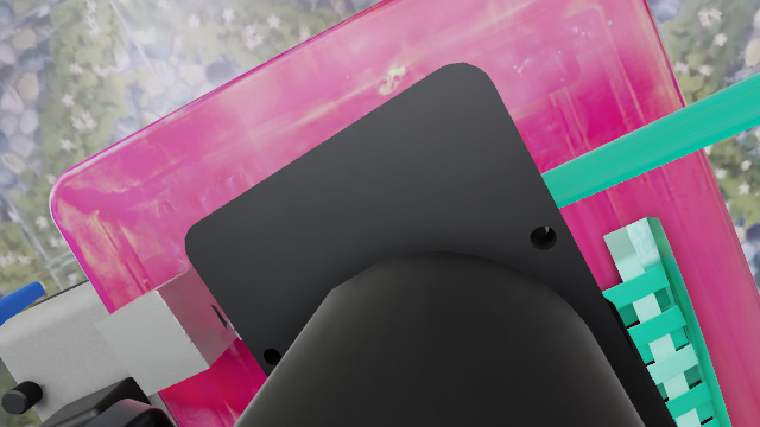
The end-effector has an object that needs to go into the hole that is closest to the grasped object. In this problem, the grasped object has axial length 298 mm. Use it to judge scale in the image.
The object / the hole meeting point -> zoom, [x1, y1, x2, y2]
[150, 270, 270, 390]
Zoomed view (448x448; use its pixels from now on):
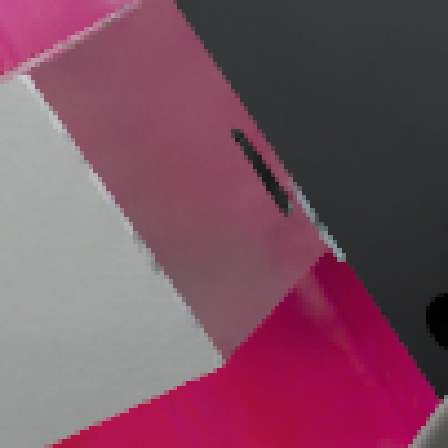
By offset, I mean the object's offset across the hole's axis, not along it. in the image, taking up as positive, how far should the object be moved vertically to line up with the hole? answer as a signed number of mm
+11.0 mm
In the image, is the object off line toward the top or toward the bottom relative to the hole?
Toward the bottom
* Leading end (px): [313, 222]
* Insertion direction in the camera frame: [-0.86, 0.44, 0.25]
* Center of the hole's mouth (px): [261, 171]
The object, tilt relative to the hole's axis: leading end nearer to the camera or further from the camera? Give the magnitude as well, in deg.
Further, 9.9°
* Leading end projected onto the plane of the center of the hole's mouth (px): [279, 238]
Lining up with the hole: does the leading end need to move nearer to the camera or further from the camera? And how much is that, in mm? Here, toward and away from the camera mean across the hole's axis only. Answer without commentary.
Further, 2.3 mm
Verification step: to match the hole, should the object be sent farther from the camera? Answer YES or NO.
YES
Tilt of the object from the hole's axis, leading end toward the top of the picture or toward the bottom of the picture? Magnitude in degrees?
Up, 1.0°
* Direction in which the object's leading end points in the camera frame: [-0.81, 0.41, 0.42]
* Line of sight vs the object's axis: 39.9°
